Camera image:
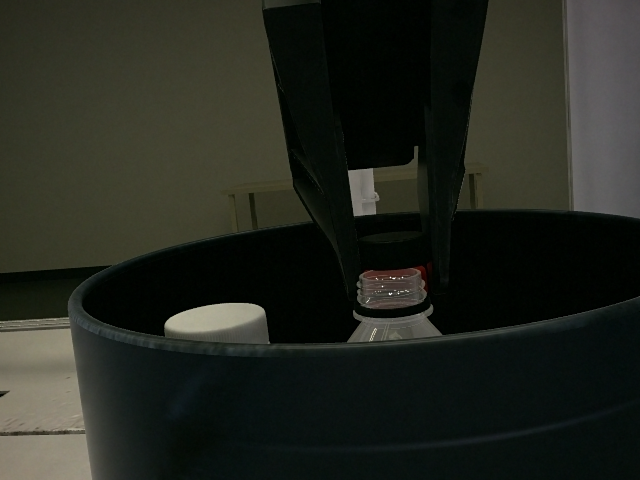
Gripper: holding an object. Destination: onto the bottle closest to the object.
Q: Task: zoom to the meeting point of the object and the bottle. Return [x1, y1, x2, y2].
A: [300, 190, 430, 320]
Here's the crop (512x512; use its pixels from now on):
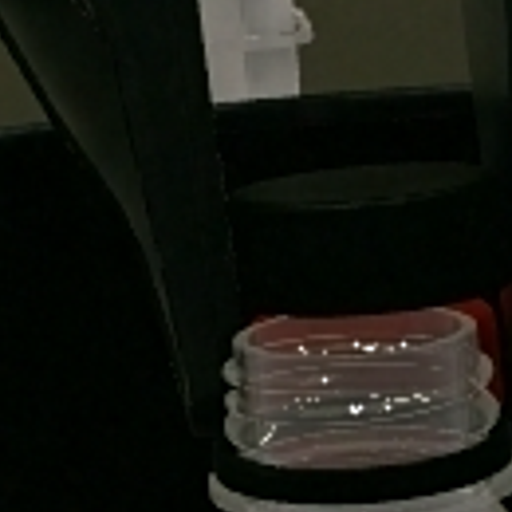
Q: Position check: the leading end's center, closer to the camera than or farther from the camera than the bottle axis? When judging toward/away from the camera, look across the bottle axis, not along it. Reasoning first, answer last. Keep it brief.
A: Leading end at (372, 289), bottle at (353, 330)
Gap along the axis ≈ 1.5 mm
Pushed straight on, it lands at (373, 303)
Its miss has a component of 25.2 px farther from the camera
Scale that way ≈ 2.04 px/mm
Offset = 25.2 / 2.04 = 12.4 mm
Answer: Farther
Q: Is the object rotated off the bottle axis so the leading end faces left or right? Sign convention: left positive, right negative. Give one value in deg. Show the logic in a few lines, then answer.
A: Leading end at (372, 289)
10 mm back along its center line: (364, 196)
If it were straight, that would be at (365, 196)
The difference has a component of 0.8 px left
At about 9.53 px/mm, that's 0.8 / 9.53 = 0.1 mm
Its rear end leans asin(0.1 / 10) = 1° that way, so its leading end points right
Answer: -1
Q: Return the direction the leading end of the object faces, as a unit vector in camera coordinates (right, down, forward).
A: [0.10, 0.99, 0.13]
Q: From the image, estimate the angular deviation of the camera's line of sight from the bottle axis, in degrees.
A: 77
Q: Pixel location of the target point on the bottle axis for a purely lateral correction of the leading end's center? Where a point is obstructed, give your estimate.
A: (352, 315)
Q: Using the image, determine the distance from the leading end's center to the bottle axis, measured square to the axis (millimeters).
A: 12.5
